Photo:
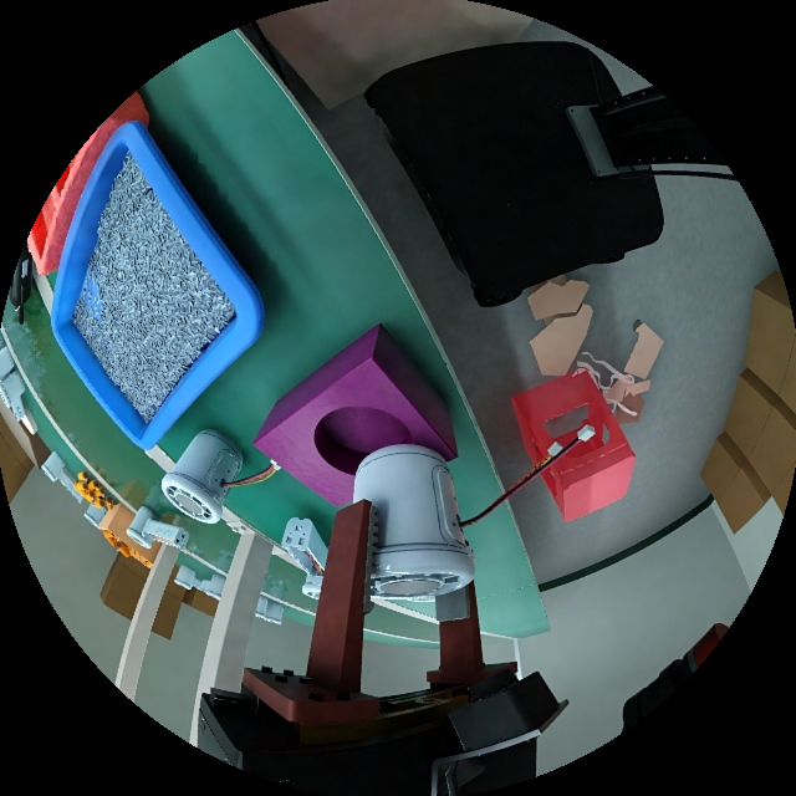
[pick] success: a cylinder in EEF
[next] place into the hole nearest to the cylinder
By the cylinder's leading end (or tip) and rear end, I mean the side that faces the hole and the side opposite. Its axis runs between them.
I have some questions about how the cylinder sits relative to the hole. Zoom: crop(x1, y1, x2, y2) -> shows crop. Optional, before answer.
crop(230, 330, 560, 660)
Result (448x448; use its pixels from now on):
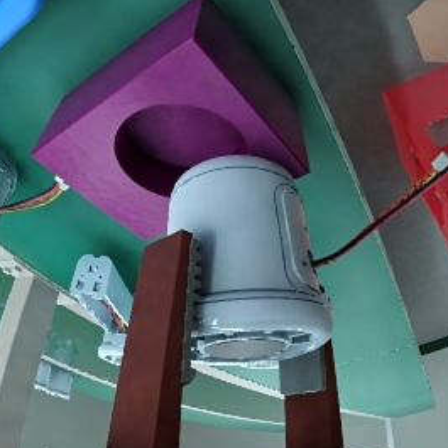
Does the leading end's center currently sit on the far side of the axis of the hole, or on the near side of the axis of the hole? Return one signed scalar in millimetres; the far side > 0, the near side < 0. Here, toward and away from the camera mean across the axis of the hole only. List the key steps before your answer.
Leading end at (234, 193), hole at (180, 157)
Gap along the axis ≈ 4.1 mm
Pushed straight in, it lands at (234, 185)
Its miss has a component of 23.2 px to the far side
Scale that way ≈ 1.69 px/mm
Offset = 23.2 / 1.69 = 13.7 mm
=> +13.7
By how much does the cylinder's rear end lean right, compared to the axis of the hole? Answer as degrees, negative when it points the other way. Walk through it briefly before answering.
Leading end at (234, 193)
50 mm back along its center line: (242, 311)
If it were straight, that would be at (232, 309)
The difference has a component of 11.1 px right
At about 3.1 px/mm, that's 11.1 / 3.1 = 3.6 mm
Its rear end leans asin(3.6 / 50) = 4° that way, so its leading end points left
=> +4
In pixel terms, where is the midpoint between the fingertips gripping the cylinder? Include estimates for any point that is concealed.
(244, 274)
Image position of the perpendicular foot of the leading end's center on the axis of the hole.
(179, 165)
